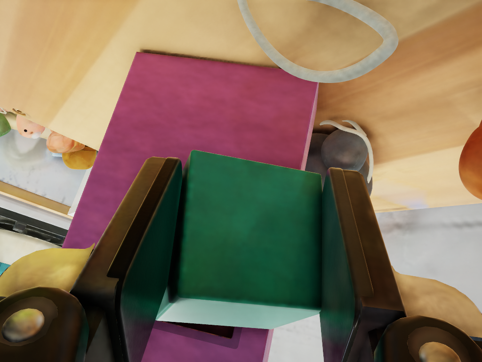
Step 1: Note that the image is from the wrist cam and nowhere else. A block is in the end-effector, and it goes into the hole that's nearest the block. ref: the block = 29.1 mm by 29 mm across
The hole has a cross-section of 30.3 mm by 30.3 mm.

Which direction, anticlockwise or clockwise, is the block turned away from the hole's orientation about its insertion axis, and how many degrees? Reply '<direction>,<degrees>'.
anticlockwise,11.1
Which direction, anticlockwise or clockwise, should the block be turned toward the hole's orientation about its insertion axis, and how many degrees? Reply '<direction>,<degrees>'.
clockwise,11.1
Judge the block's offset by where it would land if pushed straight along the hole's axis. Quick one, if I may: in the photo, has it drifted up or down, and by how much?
Down, 0.9 mm
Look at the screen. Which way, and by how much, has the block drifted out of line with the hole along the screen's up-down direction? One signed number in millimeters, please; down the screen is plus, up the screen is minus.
+0.9 mm
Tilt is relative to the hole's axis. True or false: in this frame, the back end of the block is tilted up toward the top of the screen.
True
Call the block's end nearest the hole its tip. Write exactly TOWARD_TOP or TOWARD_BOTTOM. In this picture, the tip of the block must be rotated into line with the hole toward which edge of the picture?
TOWARD_TOP
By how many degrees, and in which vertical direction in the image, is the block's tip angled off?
4.3° down
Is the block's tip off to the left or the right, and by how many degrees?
The left, 25.5°
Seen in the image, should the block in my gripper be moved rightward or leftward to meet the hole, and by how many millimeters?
Leftward, 9.5 mm
